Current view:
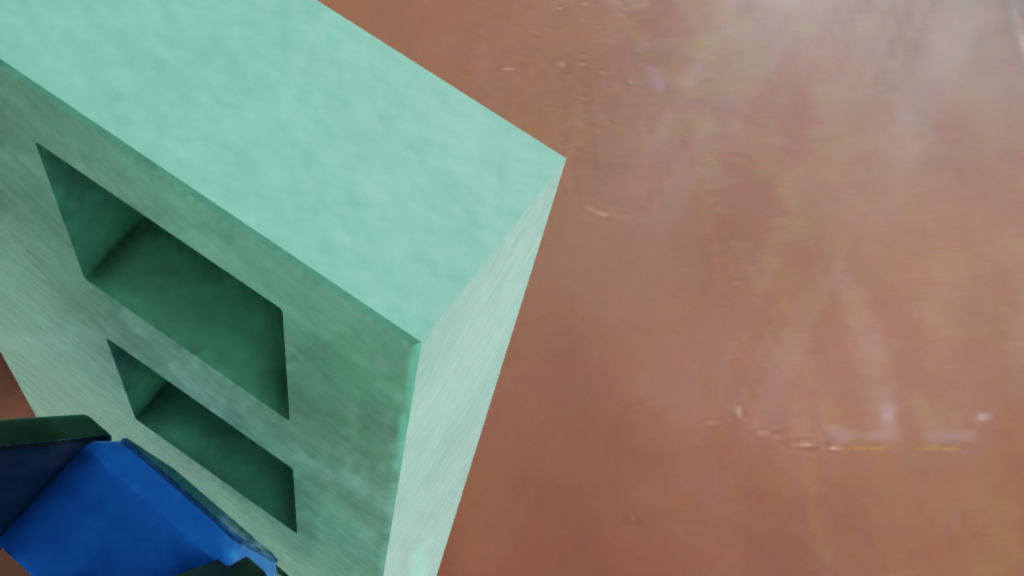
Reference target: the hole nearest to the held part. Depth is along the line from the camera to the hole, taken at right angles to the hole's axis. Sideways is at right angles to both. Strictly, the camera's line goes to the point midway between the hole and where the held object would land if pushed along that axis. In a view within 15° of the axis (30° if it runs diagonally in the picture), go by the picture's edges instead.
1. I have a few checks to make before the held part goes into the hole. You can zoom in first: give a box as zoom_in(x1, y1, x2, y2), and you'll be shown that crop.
zoom_in(20, 166, 430, 576)
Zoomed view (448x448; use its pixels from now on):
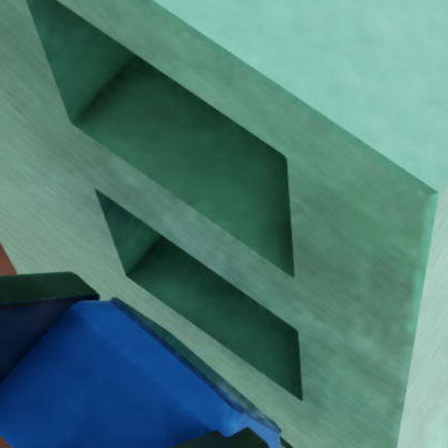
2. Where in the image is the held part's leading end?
(201, 365)
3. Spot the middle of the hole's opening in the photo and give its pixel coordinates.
(204, 301)
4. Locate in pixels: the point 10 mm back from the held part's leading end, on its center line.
(155, 417)
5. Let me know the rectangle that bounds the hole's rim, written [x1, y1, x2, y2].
[93, 187, 302, 402]
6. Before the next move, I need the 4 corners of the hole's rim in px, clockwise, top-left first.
(93, 187), (298, 330), (302, 402), (126, 276)
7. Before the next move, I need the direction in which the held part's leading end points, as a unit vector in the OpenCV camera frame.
[0.63, -0.75, 0.21]
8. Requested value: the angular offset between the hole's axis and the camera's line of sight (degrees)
78 deg
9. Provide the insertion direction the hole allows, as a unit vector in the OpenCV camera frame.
[0.55, -0.72, 0.43]
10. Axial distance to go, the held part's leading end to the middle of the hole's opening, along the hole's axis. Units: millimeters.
8.5 mm
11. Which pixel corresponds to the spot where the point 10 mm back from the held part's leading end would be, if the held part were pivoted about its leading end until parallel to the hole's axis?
(157, 418)
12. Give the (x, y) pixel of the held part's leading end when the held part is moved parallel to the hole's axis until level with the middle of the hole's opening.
(237, 321)
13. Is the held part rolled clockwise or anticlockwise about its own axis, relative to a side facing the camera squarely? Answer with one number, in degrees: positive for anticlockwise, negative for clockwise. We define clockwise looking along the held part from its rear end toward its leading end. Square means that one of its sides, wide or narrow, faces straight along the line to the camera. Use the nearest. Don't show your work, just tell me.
21
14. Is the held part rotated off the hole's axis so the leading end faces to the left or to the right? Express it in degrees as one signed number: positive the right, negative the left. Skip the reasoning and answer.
1
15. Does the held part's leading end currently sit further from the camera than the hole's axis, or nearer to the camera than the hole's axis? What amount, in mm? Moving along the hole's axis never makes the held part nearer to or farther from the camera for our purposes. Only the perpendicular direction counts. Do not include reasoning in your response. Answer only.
Nearer, 3.4 mm
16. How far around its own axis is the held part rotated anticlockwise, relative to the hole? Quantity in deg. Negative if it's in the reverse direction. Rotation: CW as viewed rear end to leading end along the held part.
6
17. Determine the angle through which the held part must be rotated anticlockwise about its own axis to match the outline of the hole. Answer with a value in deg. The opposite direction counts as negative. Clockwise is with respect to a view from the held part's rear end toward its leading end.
-6
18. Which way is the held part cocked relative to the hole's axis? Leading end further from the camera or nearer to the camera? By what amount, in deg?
Nearer, 13 deg
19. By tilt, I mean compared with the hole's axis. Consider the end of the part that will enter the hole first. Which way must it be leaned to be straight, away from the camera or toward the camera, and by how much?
Away from the camera, 13°
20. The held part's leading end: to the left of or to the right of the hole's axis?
Right
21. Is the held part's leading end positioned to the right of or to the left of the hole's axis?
Right
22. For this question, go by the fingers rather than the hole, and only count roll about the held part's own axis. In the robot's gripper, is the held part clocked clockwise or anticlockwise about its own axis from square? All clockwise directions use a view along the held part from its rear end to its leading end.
Anticlockwise
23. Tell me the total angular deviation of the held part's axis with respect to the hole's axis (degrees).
13 deg
